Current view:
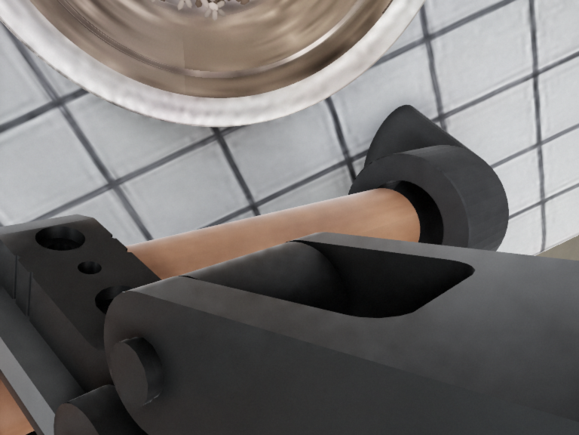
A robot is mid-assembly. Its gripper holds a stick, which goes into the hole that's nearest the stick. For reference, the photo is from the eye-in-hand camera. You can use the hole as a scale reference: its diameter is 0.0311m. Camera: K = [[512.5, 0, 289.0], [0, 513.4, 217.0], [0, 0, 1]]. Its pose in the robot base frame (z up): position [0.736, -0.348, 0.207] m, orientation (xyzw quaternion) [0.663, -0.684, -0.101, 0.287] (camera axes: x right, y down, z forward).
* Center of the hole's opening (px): (401,225)
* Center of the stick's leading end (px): (387,225)
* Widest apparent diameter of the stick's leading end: 76 px
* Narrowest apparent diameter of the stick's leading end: 65 px
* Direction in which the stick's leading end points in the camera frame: [0.65, -0.16, 0.74]
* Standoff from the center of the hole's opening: 1 mm
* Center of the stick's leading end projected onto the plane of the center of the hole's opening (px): (389,224)
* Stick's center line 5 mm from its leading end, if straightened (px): (379,228)
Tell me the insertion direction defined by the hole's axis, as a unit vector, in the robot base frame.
[-0.17, -0.85, -0.49]
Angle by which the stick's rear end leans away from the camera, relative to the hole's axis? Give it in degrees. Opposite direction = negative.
-3.5
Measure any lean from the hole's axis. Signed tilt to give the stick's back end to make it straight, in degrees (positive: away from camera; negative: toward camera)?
+3.5°
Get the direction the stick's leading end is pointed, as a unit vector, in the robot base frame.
[-0.22, -0.83, -0.52]
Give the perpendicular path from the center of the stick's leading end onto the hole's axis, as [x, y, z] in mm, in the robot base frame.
[1.6, -2.5, 3.7]
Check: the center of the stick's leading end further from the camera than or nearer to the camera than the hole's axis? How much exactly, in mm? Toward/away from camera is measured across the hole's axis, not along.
Further, 4 mm
